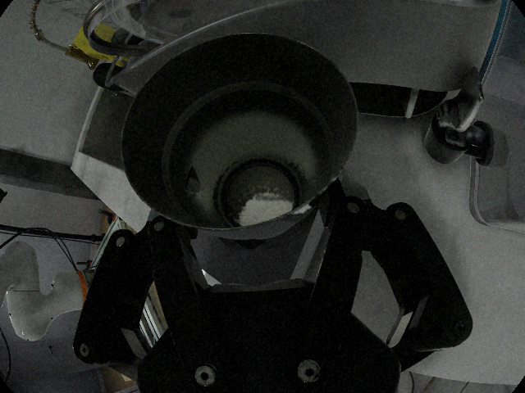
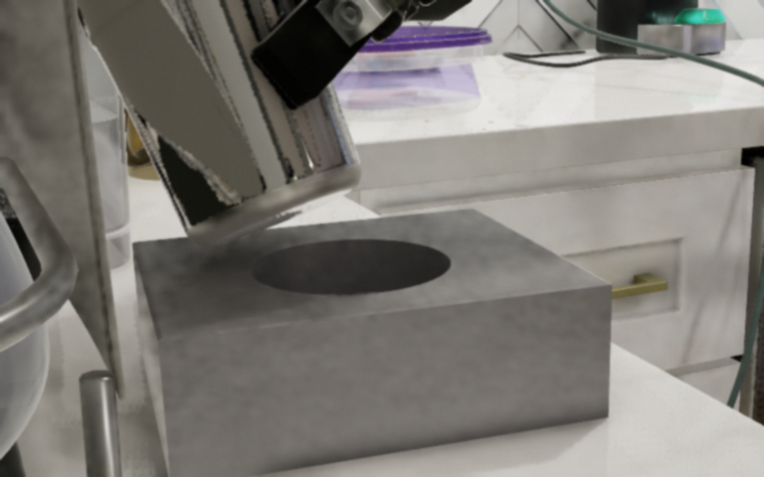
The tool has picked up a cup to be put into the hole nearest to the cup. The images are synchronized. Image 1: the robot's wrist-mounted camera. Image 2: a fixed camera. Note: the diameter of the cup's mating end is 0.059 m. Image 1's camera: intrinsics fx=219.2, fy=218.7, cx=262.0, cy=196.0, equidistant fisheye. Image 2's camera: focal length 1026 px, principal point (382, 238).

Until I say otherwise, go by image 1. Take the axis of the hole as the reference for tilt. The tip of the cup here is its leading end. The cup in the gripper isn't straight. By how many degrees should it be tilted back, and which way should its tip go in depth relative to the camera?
22°, tip toward the camera
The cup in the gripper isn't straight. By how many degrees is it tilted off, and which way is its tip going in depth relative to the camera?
22°, tip away from the camera
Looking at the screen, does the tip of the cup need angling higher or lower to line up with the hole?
Higher
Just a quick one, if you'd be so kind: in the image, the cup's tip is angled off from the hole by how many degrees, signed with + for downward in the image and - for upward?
+12°
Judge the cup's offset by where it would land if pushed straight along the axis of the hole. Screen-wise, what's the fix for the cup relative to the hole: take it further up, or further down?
Take it further down on the screen.
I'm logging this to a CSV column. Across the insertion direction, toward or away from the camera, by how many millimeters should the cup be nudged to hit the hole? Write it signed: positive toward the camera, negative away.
-21.2
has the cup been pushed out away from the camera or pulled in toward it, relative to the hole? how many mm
pulled in toward the camera, 21.2 mm
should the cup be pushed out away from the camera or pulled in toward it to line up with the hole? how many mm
pushed out away from the camera, 21.2 mm
